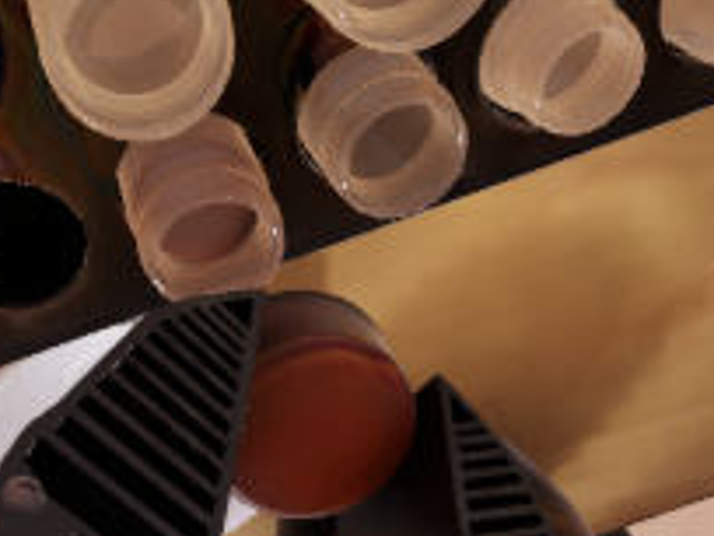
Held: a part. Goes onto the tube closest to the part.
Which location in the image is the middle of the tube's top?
(217, 255)
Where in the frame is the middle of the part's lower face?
(292, 382)
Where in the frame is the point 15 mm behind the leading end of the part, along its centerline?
(313, 433)
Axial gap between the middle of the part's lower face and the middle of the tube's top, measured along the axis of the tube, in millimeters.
35.7 mm
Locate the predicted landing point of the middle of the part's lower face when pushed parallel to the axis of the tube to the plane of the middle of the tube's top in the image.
(241, 254)
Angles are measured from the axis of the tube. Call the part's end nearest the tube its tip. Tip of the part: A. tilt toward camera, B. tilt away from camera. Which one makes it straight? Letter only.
A
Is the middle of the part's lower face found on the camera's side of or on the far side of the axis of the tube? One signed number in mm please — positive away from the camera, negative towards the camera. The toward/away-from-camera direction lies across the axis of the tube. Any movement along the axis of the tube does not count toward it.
1.7
